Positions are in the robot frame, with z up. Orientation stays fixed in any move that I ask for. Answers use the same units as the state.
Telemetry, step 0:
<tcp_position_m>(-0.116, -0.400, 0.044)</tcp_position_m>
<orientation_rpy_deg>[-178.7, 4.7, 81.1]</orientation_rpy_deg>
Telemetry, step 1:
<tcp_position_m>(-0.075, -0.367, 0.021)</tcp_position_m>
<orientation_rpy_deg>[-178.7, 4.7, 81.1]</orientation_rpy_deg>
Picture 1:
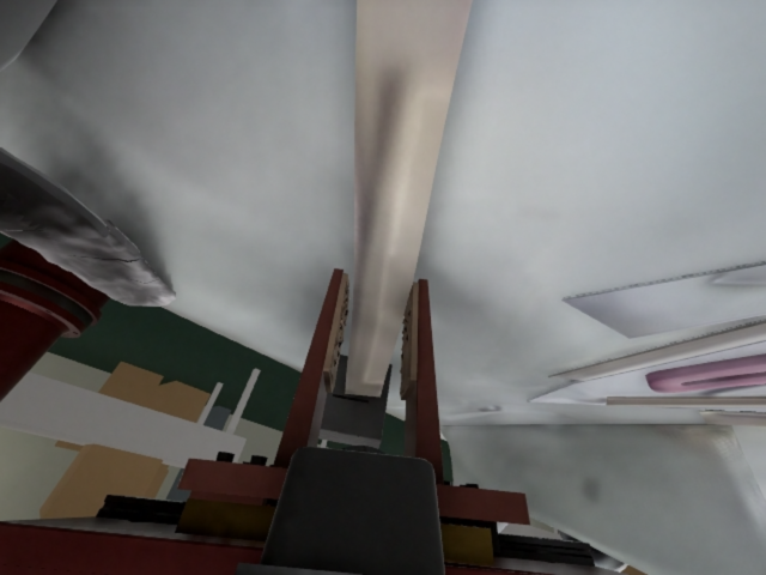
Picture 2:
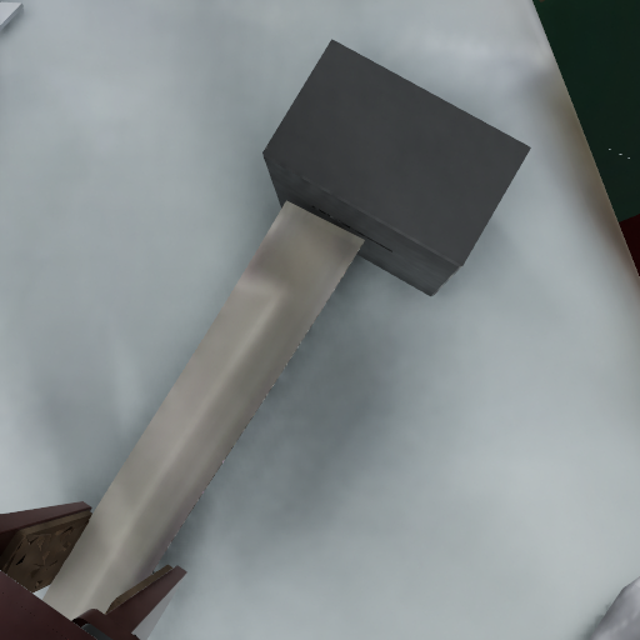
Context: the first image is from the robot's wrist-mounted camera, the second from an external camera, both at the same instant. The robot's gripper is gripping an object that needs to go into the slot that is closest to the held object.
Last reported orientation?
[-178.7, 4.7, 81.1]
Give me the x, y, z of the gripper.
(-0.075, -0.367, 0.021)
